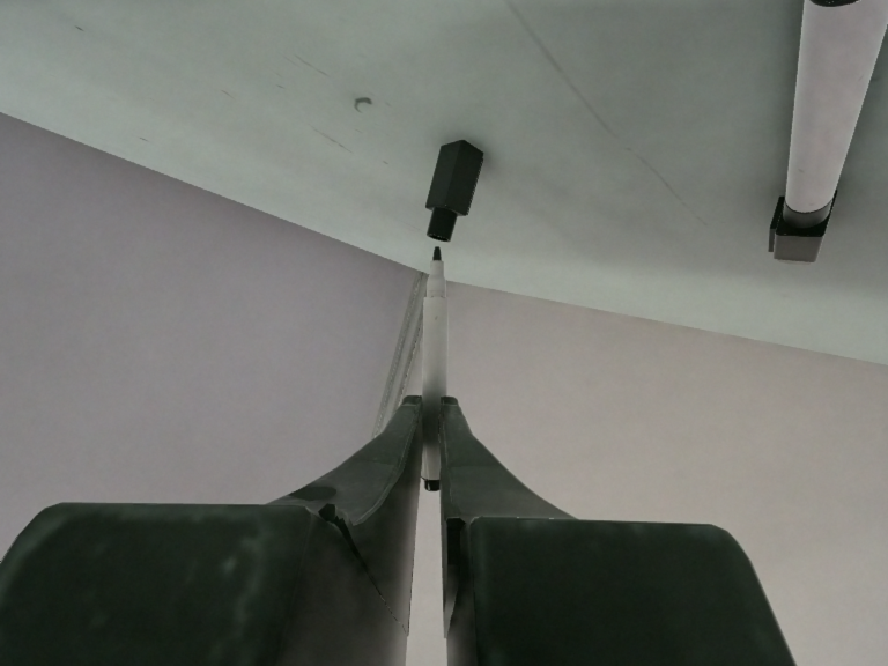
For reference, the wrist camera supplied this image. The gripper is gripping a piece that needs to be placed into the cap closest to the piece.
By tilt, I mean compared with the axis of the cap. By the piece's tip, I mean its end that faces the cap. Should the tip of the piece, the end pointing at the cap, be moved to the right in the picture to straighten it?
Yes
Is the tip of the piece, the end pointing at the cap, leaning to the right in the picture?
No
